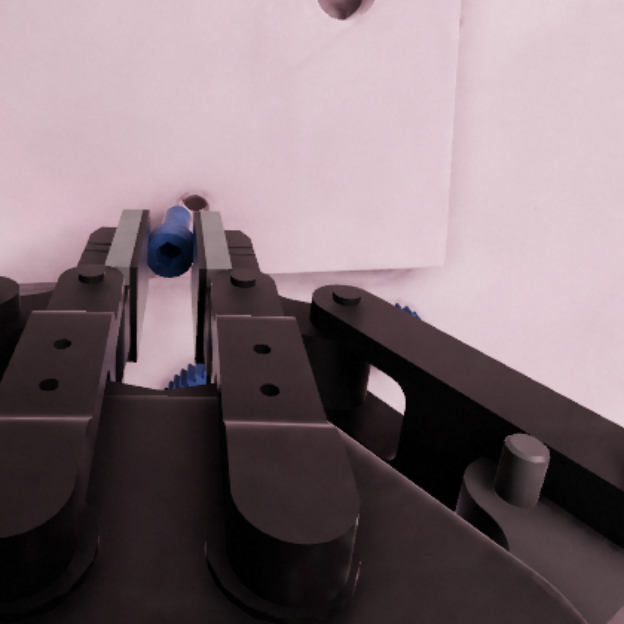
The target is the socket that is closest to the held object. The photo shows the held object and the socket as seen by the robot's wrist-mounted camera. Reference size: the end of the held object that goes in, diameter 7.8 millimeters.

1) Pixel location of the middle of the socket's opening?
[194, 209]

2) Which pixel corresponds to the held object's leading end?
[178, 217]

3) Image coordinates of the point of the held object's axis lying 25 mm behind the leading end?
[169, 253]

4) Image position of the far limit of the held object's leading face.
[176, 230]

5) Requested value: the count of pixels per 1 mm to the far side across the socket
3.3

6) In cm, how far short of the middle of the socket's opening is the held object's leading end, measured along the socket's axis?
0.45 cm

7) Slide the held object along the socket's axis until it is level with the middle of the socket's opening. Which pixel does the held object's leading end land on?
[178, 213]

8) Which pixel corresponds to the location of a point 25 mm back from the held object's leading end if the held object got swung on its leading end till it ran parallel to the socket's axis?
[172, 246]

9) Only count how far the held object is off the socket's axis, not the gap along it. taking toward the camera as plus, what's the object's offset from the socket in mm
-1.9 mm

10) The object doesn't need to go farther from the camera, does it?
No, it doesn't.

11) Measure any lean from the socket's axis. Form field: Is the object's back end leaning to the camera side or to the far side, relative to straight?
The back end leans 4° to the far side.
